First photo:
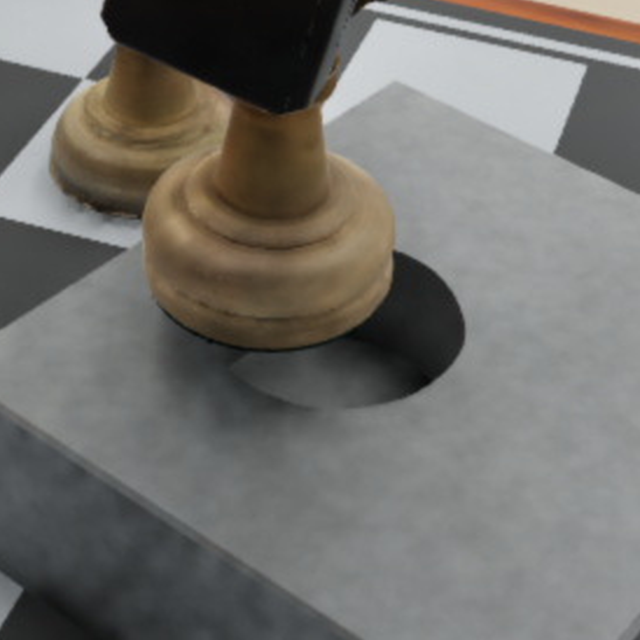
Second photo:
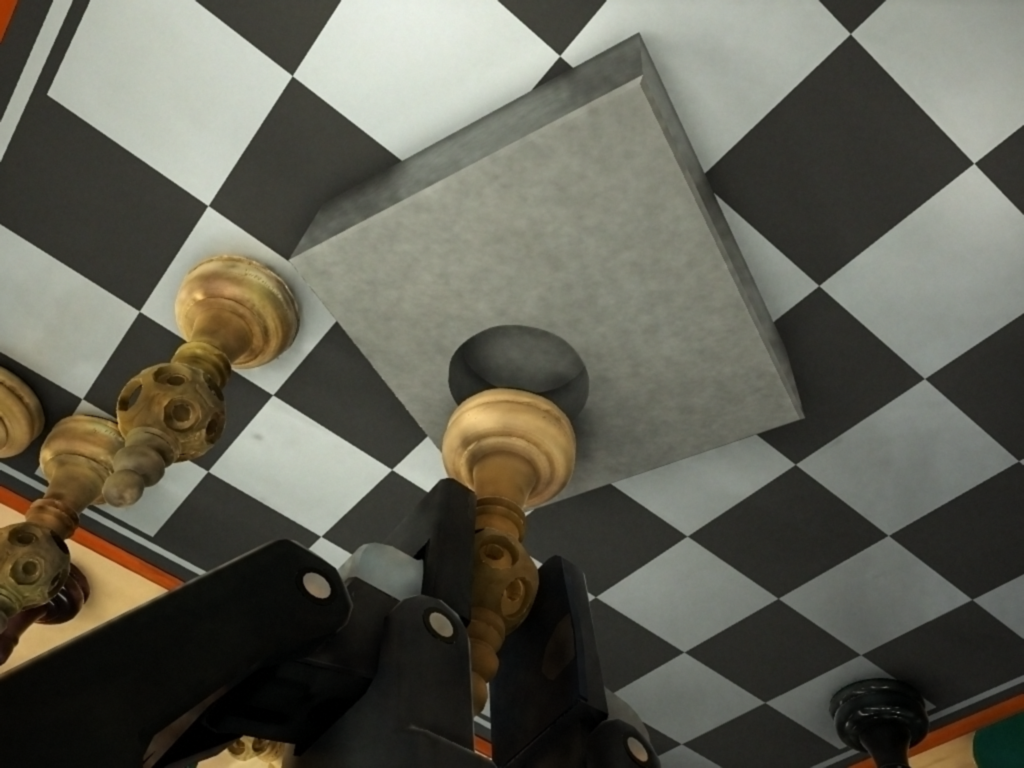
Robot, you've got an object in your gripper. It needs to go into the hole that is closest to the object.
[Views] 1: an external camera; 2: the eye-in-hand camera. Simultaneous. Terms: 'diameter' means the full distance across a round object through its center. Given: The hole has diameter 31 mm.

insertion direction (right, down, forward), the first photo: [-0.10, 0.81, 0.57]
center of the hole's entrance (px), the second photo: (518, 383)
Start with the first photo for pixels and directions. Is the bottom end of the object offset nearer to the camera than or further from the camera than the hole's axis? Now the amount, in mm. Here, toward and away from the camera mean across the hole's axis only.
nearer, 3 mm
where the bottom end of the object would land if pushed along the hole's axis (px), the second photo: (515, 413)
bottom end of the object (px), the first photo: (266, 273)
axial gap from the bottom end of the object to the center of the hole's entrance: 8 mm
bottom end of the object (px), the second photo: (511, 436)
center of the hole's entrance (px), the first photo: (333, 317)
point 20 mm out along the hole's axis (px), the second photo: (509, 443)
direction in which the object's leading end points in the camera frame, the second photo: [0.10, -0.59, 0.80]
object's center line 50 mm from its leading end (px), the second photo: (482, 622)
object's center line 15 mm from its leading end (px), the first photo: (273, 164)
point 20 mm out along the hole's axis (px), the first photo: (344, 179)
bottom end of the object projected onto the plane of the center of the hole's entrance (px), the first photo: (264, 328)
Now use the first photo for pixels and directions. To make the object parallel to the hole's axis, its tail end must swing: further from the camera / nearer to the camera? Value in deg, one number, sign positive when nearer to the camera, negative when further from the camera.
1
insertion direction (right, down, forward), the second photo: [0.09, -0.60, 0.79]
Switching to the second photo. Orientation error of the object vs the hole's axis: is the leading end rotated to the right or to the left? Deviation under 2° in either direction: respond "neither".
neither
